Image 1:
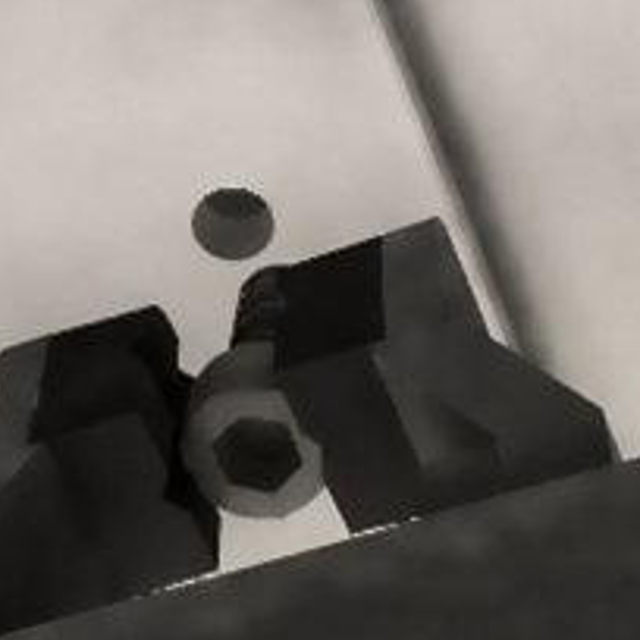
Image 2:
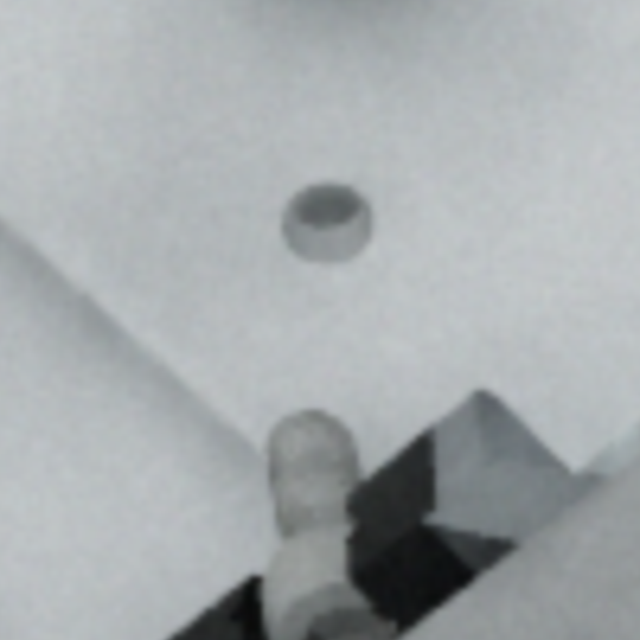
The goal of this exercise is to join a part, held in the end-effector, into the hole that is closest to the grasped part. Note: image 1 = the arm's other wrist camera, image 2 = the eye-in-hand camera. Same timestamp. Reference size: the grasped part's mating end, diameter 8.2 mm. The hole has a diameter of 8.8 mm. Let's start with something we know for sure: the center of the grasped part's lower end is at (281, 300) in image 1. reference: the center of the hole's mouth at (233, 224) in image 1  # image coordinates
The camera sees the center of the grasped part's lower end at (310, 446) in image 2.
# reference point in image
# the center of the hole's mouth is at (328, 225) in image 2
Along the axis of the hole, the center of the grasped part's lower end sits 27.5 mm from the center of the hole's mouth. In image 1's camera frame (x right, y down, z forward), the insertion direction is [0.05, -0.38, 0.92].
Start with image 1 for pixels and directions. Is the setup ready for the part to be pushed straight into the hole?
Not yet. Swing the part's tail end 3° right and 5° away from the camera, pivoting on its leading end. Shift the part 5.5 mm left and 8.3 mm away from the camera. Then push it straight in.

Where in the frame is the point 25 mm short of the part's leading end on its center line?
(260, 434)

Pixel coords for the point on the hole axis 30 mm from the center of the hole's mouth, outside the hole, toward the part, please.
(216, 383)

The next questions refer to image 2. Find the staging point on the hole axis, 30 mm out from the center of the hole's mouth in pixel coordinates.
(342, 366)

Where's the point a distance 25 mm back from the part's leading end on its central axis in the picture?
(342, 616)

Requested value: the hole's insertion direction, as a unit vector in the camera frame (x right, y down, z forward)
[0.00, -0.55, 0.84]

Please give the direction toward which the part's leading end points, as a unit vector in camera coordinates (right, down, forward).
[-0.07, -0.61, 0.79]

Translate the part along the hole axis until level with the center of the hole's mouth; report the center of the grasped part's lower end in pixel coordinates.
(300, 311)

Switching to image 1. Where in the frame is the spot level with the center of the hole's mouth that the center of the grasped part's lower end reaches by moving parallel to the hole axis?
(289, 162)
